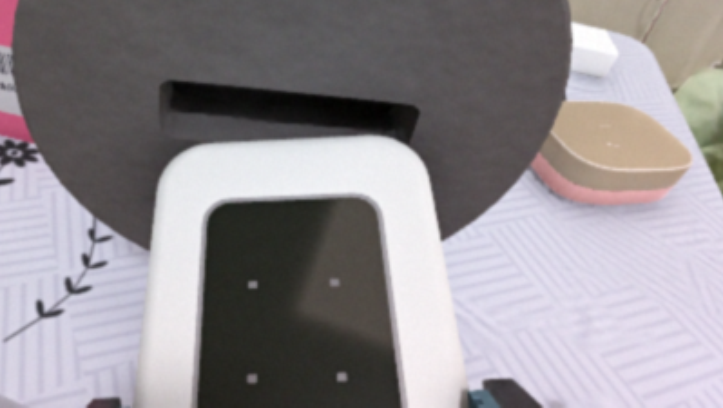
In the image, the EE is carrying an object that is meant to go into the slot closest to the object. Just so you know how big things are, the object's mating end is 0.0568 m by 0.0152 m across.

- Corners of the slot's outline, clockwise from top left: (158, 78), (423, 105), (403, 160), (159, 137)

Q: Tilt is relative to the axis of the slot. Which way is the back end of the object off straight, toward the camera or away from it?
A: Away from the camera, by 19°.

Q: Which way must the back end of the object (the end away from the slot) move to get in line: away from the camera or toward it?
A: Toward it
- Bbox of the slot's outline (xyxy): [158, 78, 423, 160]

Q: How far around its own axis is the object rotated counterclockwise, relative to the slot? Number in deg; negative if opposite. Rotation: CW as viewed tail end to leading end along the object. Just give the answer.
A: 11

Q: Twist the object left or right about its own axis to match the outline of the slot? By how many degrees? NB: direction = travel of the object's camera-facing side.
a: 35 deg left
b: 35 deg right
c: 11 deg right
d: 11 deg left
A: c
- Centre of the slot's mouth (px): (287, 121)

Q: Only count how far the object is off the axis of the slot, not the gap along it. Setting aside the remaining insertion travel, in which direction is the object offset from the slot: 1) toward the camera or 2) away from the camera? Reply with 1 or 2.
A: 2

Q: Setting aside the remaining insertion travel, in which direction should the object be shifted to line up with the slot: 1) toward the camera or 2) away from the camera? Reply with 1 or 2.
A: 1
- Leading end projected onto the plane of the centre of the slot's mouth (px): (289, 141)
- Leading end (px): (290, 151)
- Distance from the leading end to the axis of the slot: 6 mm
